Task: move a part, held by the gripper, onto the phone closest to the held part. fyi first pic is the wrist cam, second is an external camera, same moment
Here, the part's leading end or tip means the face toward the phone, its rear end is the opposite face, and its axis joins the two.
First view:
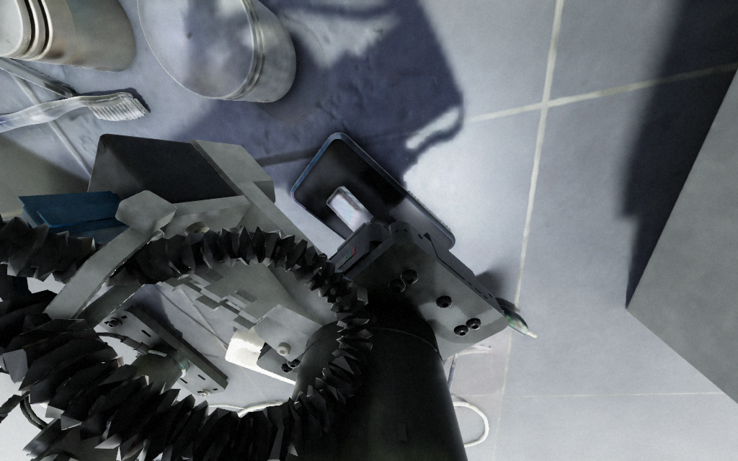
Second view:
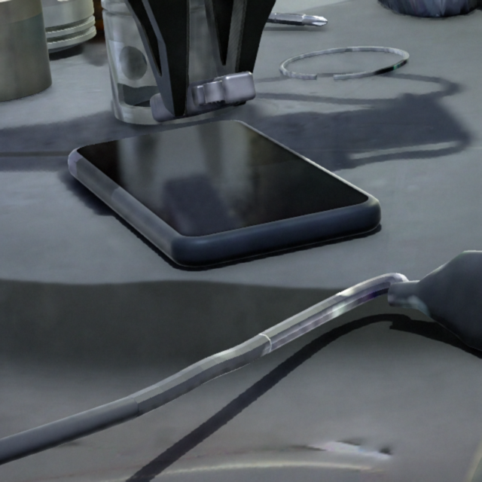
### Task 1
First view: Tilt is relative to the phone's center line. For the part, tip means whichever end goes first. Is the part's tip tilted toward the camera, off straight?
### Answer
No.
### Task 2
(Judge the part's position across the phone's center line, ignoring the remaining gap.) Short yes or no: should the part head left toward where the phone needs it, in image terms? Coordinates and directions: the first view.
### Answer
No
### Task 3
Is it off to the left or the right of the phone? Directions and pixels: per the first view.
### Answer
left
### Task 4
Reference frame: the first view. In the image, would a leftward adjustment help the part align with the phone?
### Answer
No
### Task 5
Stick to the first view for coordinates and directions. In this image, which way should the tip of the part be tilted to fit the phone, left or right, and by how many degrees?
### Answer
Left, 13 degrees
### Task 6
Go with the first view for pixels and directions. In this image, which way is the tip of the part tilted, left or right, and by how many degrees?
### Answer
Right, 13 degrees
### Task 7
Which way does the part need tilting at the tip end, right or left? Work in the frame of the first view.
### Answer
Left
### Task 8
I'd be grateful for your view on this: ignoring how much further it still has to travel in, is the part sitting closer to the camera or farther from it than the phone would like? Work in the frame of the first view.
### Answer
closer
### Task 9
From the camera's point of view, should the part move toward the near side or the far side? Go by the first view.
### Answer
Toward the far side.
